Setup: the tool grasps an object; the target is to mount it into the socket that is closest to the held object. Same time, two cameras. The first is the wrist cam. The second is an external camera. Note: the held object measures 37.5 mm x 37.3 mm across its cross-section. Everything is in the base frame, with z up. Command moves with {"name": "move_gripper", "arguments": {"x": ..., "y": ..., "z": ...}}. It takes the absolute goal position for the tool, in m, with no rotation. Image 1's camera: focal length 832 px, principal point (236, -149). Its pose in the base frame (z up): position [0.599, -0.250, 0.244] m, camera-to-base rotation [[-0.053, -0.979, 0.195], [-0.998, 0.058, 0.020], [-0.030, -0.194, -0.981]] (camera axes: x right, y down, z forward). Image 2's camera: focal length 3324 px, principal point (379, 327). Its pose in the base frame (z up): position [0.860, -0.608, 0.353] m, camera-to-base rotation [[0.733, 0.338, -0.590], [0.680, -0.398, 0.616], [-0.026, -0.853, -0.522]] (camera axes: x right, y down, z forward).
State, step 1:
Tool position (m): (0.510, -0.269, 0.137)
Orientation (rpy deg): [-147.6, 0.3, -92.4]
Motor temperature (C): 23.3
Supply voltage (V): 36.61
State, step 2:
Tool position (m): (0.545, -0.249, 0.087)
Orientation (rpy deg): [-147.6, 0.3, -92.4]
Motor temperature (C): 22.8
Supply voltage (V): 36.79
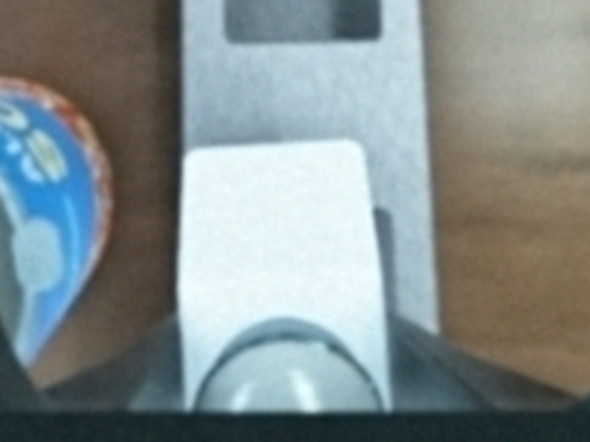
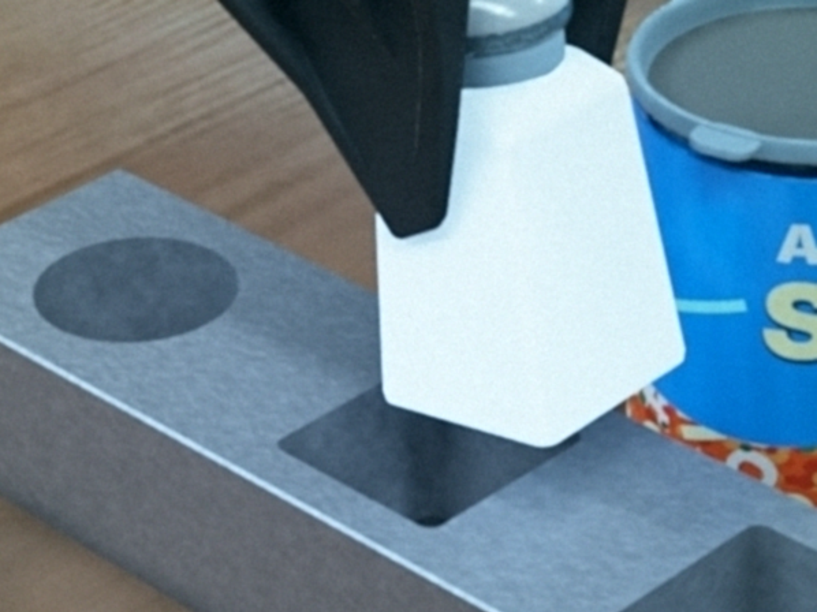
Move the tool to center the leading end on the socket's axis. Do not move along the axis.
{"name": "move_gripper", "arguments": {"x": 0.527, "y": -0.256, "z": 0.087}}
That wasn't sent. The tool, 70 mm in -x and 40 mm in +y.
{"name": "move_gripper", "arguments": {"x": 0.475, "y": -0.209, "z": 0.087}}
